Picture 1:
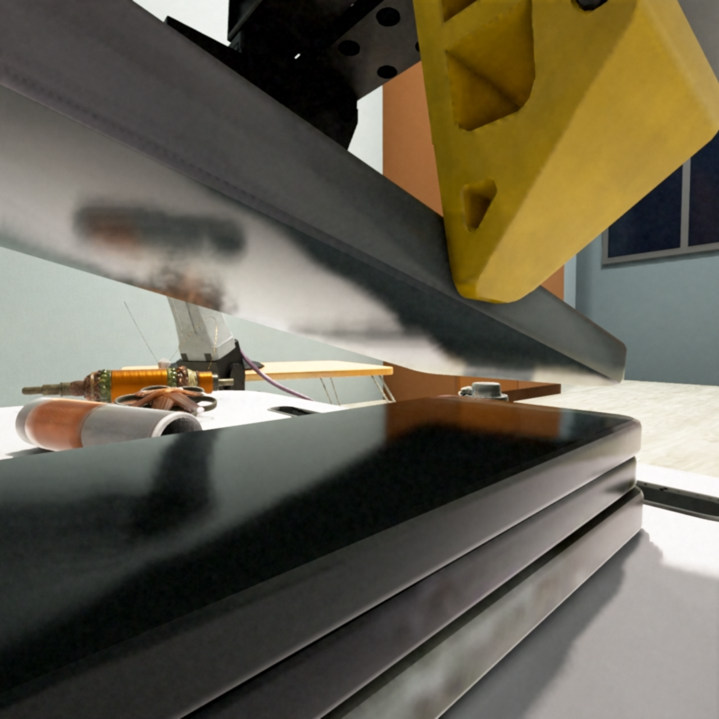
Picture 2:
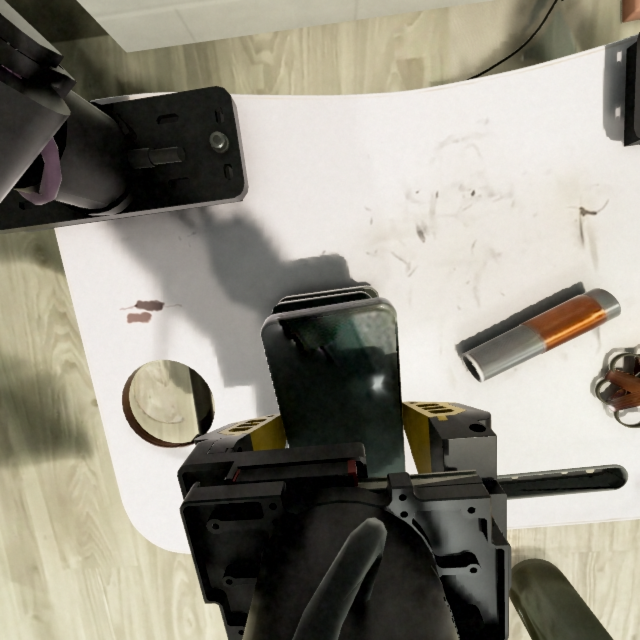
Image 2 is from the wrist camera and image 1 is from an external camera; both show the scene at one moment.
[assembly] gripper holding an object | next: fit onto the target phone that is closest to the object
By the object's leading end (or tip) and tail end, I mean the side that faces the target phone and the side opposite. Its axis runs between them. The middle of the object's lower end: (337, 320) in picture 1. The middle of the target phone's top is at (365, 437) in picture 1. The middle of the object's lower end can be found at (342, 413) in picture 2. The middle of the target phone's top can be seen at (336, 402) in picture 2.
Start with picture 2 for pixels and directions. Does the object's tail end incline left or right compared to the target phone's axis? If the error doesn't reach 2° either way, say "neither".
neither
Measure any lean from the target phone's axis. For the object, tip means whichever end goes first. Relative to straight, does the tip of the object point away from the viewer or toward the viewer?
toward
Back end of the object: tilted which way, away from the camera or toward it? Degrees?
Away from the camera, 14°
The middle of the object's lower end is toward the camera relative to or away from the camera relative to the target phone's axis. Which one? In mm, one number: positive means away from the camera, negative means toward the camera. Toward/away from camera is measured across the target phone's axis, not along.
-5.2
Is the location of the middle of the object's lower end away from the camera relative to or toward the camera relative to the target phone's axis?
toward
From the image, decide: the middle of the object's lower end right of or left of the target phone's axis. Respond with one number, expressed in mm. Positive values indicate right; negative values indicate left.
3.4
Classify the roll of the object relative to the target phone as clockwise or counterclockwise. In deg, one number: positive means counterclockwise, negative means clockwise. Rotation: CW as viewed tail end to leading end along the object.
-1
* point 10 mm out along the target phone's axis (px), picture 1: (365, 394)
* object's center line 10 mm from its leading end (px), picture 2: (342, 423)
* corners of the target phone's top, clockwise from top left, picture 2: (269, 306), (371, 290), (398, 492), (305, 502)
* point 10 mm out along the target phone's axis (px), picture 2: (336, 409)
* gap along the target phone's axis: 27.0 mm
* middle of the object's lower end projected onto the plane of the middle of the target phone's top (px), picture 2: (341, 396)
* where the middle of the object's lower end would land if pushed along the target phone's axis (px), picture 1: (338, 438)
